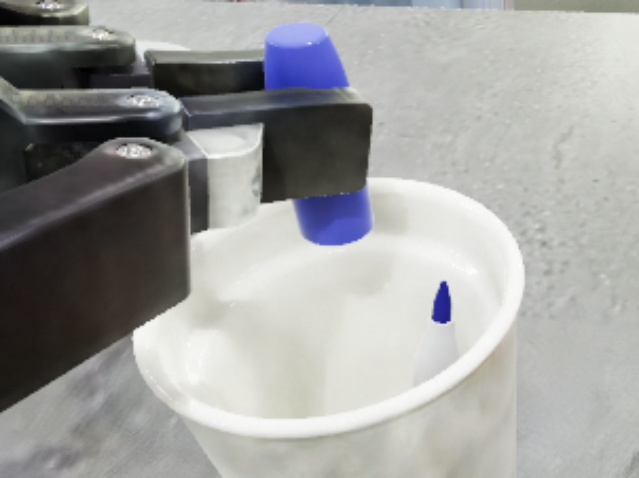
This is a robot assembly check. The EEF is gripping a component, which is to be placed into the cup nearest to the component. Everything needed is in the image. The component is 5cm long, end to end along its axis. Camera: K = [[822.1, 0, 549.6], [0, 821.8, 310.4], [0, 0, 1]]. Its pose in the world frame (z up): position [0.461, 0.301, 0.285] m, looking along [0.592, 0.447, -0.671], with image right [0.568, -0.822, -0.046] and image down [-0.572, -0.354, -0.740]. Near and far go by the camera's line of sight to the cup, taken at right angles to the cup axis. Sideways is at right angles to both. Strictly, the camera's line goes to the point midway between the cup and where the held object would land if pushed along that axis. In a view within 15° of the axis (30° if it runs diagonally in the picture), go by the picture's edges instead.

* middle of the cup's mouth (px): (332, 281)
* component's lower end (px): (337, 225)
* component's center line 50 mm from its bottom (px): (296, 35)
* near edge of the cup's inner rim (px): (365, 405)
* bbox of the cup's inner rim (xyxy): [147, 182, 508, 418]
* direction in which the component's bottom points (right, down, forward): [-0.01, 0.72, 0.70]
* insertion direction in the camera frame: [0.05, 0.74, 0.67]
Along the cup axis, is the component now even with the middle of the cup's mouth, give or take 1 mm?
no
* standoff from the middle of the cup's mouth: 4 mm
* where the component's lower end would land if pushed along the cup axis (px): (340, 237)
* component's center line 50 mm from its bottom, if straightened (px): (284, 31)
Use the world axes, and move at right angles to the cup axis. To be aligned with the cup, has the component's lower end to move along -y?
yes
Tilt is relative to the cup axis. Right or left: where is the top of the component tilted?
right
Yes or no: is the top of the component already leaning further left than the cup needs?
no
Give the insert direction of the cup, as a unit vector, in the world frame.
[0.00, 0.00, -1.00]
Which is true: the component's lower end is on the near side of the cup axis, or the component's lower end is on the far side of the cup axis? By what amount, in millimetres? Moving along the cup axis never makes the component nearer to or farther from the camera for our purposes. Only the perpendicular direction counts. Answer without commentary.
far side, 17 mm
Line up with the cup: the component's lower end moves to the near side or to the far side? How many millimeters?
near side, 17 mm
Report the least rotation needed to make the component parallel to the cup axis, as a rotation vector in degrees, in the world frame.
[-4, 0, 0]
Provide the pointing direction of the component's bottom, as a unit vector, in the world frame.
[0.00, 0.07, -1.00]
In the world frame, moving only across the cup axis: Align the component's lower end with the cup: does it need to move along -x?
yes
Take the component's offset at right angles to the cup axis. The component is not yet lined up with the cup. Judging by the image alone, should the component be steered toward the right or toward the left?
Toward the left
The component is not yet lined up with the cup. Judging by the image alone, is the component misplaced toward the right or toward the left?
Toward the right
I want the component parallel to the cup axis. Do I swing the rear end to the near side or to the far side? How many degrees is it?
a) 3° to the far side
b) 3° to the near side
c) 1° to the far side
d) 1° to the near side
a
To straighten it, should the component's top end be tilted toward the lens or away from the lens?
Away from the lens, 3 degrees.
